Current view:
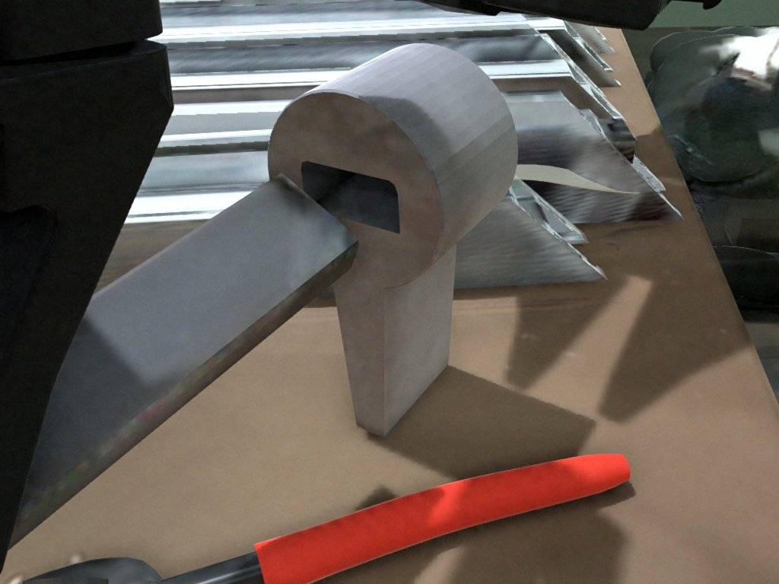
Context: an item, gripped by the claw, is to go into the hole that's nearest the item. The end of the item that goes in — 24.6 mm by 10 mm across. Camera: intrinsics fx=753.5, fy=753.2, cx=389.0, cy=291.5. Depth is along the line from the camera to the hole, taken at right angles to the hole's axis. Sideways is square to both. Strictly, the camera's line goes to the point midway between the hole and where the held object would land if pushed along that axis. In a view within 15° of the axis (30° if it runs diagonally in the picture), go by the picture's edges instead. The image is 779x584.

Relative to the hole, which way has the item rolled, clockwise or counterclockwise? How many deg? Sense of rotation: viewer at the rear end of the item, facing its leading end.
27° clockwise
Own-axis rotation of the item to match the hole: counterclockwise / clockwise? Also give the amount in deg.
27° counterclockwise
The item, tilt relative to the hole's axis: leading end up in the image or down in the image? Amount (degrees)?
1° up
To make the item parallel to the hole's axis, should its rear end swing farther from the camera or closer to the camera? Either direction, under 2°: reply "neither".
Closer
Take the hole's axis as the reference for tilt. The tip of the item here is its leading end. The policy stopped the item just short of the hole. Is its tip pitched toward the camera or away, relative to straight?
Its tip is pitched toward the camera.
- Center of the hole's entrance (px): (349, 196)
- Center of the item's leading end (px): (315, 219)
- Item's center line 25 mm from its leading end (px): (233, 279)
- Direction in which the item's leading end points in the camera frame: [0.60, -0.54, 0.59]
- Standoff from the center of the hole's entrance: 12 mm
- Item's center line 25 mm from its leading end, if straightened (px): (238, 273)
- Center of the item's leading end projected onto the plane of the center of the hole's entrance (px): (348, 196)
